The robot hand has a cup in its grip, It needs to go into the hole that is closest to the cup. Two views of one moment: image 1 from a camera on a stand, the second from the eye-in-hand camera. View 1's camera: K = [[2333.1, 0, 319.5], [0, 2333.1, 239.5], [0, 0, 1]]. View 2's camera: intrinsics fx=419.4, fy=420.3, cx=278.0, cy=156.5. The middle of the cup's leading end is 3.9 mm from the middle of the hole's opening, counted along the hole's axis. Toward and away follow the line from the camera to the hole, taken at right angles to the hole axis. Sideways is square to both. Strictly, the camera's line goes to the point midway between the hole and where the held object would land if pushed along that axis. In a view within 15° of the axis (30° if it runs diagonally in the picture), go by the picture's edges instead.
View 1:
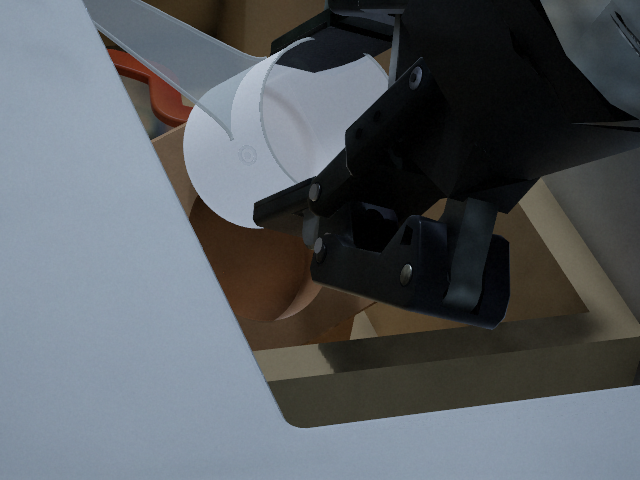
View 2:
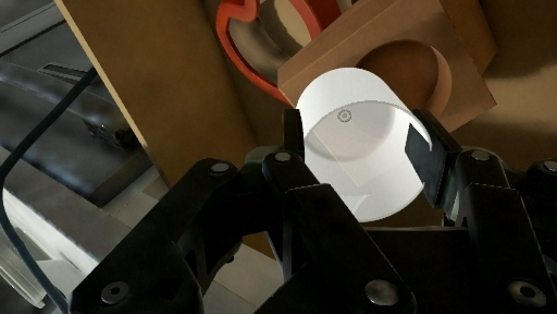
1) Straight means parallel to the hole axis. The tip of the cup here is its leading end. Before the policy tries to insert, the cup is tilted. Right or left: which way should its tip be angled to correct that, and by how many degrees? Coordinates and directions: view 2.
Right, 2 degrees
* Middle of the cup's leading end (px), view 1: [246, 155]
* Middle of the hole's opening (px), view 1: [260, 241]
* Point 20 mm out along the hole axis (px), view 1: [291, 228]
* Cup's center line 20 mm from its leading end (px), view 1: [281, 140]
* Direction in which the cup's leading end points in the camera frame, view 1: [-0.52, 0.18, 0.83]
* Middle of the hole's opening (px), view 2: [397, 92]
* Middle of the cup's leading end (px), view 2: [344, 115]
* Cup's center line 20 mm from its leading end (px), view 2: [351, 133]
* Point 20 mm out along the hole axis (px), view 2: [410, 111]
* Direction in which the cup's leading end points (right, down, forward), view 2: [0.00, -0.45, 0.89]
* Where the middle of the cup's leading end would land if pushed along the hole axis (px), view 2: [343, 111]
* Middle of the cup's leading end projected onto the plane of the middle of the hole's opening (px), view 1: [240, 158]
